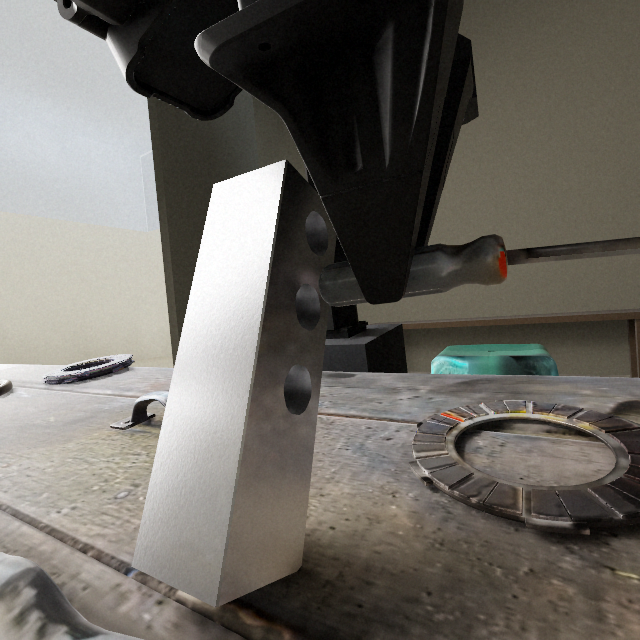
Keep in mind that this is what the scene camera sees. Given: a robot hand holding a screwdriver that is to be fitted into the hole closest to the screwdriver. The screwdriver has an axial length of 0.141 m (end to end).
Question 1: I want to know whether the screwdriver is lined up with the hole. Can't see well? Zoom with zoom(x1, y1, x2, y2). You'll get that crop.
zoom(250, 160, 520, 430)
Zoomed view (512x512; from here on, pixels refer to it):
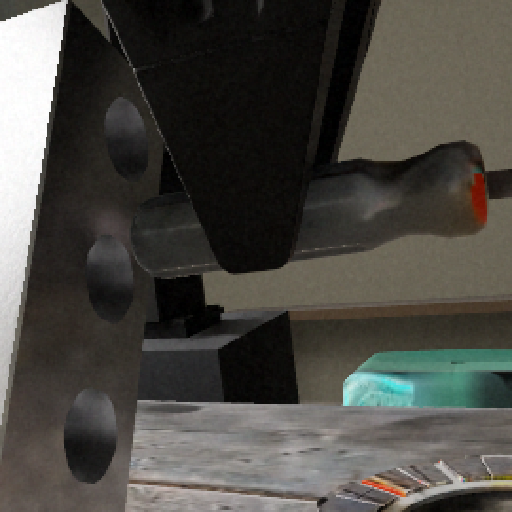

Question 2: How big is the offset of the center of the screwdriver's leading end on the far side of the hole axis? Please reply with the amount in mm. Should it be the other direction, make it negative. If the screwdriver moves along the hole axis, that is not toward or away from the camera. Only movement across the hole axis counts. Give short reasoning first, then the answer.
Leading end at (139, 239), hole at (110, 278)
Gap along the axis ≈ 2.7 mm
Pushed straight in, it lands at (127, 240)
Its miss has a component of 19.9 px away from the camera
Scale that way ≈ 2.94 px/mm
Offset = 19.9 / 2.94 = 6.8 mm
Answer: 6.8

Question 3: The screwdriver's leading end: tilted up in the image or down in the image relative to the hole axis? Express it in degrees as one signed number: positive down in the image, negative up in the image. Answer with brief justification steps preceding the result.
Leading end at (139, 239)
50 mm back along its center line: (434, 202)
If it were straight, that would be at (431, 205)
The difference has a component of 3.9 px up in the image
At about 6.71 px/mm, that's 3.9 / 6.71 = 0.6 mm
Its rear end leans asin(0.6 / 50) = 1° that way, so its leading end points down in the image
Answer: 1

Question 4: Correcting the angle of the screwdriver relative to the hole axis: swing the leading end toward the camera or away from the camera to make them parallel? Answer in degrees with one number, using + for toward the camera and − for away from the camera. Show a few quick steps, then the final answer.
If it were straight, the screwdriver would be seen about 60° from end-on
It's seen about 65° from end-on
Its rear end leans 65 - 60 = 5° away from the camera, so its leading end points toward the camera
Answer: -5

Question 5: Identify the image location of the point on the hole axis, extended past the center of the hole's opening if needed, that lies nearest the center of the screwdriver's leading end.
(123, 277)
